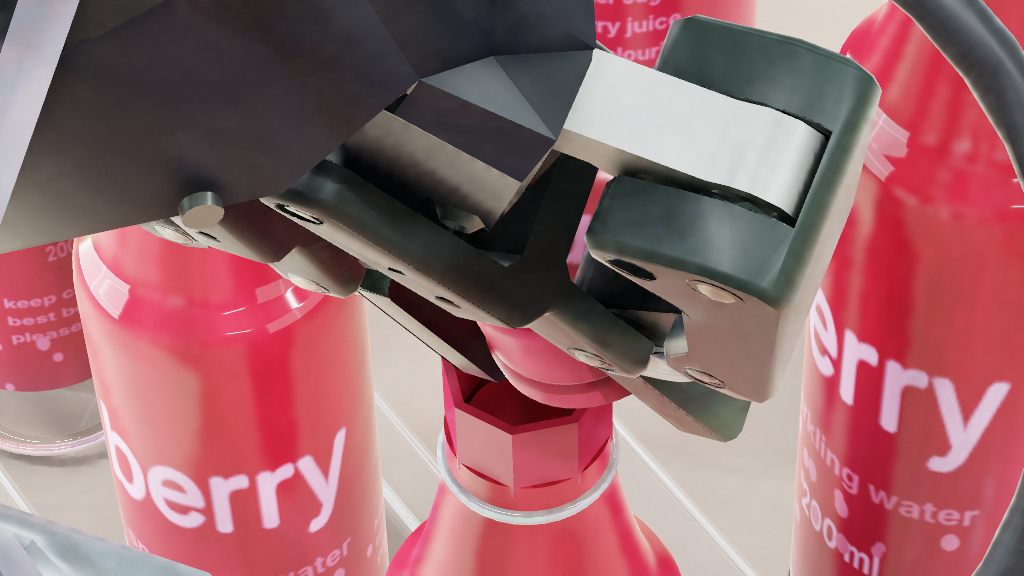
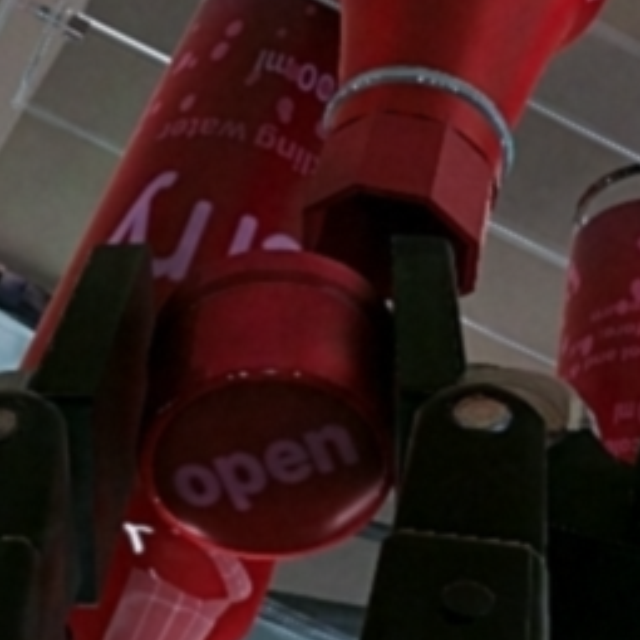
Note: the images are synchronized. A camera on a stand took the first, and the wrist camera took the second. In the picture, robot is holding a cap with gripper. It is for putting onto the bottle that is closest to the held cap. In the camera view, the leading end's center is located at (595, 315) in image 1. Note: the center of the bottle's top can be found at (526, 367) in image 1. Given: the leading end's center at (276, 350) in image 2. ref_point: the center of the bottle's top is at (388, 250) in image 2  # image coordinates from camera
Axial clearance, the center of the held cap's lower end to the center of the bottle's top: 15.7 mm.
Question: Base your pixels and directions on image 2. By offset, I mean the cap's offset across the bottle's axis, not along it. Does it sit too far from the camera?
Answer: Yes.
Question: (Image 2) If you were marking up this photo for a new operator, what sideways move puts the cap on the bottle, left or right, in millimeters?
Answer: Right, 9.8 mm
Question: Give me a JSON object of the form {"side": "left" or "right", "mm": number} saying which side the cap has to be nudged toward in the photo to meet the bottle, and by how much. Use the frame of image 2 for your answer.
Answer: {"side": "right", "mm": 9.8}
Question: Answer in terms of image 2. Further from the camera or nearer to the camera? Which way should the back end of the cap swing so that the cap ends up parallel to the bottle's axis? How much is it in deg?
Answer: Further, 15.4°
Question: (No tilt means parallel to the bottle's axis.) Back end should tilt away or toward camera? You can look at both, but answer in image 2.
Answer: away
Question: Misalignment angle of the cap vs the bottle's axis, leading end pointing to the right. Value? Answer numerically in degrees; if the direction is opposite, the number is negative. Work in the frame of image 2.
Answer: -10.4
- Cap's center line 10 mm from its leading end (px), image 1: (572, 274)
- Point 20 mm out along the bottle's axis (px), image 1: (523, 273)
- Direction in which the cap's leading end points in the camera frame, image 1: [0.33, 0.55, 0.77]
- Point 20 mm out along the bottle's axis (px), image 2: (352, 391)
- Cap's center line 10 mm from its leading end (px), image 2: (271, 415)
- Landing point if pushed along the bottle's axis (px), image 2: (309, 244)
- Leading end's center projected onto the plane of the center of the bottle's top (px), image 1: (595, 388)
